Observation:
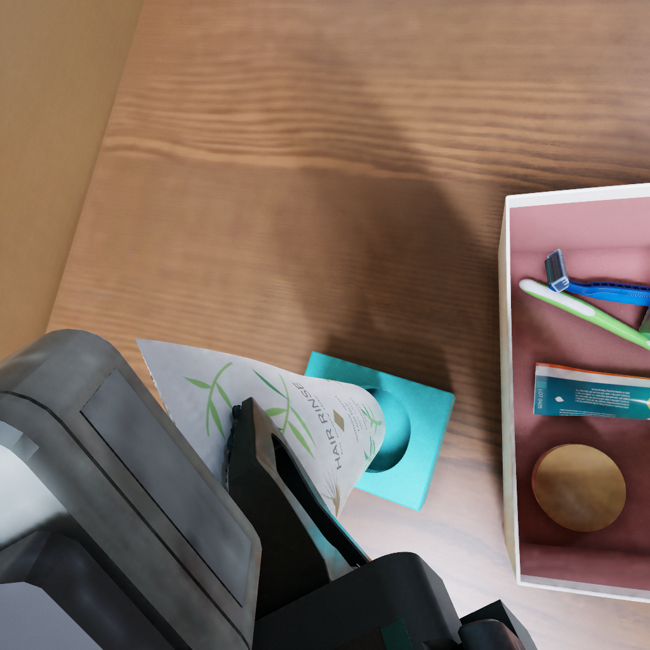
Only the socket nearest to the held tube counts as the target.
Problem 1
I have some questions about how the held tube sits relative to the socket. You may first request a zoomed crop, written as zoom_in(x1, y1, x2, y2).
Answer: zoom_in(250, 310, 470, 530)
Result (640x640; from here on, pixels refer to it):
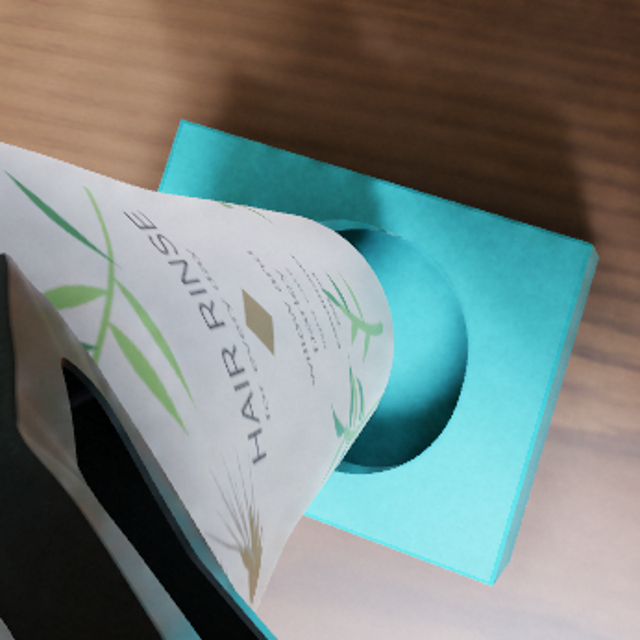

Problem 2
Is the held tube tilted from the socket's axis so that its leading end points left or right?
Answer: Left

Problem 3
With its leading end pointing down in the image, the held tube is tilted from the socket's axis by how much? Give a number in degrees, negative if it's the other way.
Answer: -4.6

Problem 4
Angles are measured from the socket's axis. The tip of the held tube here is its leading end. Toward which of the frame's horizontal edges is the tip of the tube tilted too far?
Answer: Toward the top edge

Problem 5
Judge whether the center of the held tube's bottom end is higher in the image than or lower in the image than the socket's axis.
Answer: Higher

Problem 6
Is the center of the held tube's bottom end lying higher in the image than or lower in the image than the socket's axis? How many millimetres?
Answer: 1 mm higher

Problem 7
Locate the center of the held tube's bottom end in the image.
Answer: (270, 337)

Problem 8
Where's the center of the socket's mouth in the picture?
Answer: (346, 344)

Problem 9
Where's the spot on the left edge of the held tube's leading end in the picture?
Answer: (150, 338)

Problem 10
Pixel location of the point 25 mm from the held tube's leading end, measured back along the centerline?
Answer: (245, 346)

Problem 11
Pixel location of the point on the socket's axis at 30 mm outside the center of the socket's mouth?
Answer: (317, 343)

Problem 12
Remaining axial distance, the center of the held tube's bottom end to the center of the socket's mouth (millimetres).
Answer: Hard to tell when looking along the axis: roughly 6 to 40 mm. A look from the side would settle it.

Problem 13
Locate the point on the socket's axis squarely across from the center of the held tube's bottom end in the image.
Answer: (327, 343)

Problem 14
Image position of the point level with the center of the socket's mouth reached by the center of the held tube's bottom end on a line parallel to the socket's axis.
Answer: (293, 339)

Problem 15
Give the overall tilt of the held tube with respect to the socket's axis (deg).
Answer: 5.2
